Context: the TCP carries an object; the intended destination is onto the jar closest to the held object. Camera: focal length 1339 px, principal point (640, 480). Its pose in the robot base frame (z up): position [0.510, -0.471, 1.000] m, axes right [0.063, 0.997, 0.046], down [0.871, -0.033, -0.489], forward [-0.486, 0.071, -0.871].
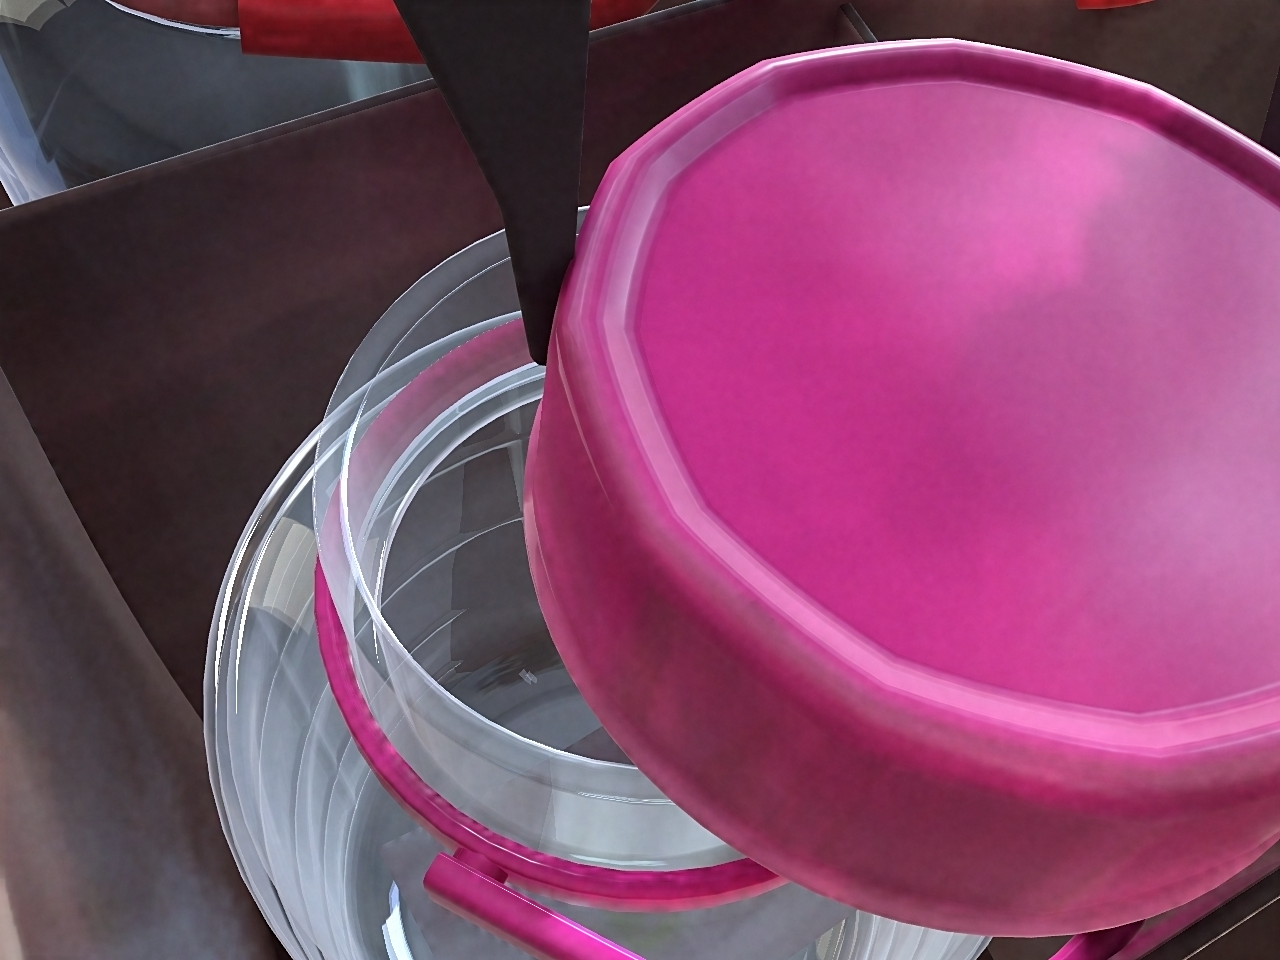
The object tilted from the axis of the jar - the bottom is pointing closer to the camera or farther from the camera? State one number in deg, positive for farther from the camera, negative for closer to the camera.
-6
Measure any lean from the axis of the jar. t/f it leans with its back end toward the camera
false
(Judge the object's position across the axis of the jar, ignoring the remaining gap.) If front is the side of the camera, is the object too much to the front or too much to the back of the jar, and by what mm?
Too much to the front, 2.4 mm.
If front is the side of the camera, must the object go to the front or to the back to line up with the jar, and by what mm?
To the back, 2.4 mm.
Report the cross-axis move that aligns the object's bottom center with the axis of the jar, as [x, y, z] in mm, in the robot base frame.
[-16.3, -35.3, 0.0]
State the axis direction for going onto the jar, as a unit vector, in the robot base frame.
[0.00, 0.00, -1.00]
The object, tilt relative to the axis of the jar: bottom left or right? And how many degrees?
2° left
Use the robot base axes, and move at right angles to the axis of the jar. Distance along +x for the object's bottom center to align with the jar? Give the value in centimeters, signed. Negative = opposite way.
-1.63
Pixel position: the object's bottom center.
(938, 517)
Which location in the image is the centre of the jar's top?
(659, 462)
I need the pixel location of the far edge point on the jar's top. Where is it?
(750, 212)
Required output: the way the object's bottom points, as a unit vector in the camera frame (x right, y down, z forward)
[-0.12, 0.56, 0.82]
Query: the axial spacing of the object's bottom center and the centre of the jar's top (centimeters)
1.13
